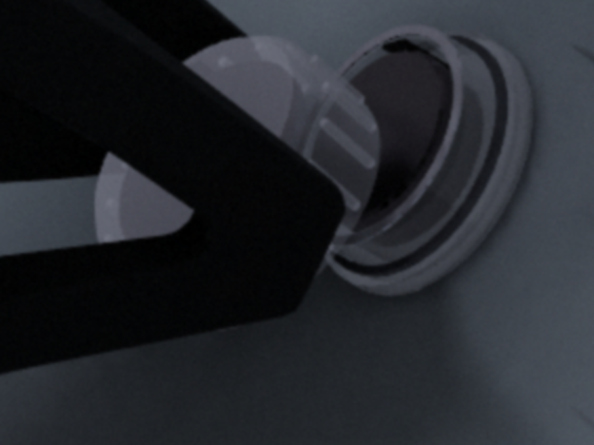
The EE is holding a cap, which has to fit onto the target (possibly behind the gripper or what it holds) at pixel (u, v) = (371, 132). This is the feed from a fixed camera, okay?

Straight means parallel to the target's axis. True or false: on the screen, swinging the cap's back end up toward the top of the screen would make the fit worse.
True
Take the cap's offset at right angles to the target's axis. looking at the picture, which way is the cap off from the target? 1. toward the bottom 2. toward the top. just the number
1
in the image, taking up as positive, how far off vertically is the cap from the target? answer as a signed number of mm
-12.4 mm
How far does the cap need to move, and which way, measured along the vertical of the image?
12.4 mm toward the top
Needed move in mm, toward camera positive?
3.9 mm
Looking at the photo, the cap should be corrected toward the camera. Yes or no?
Yes
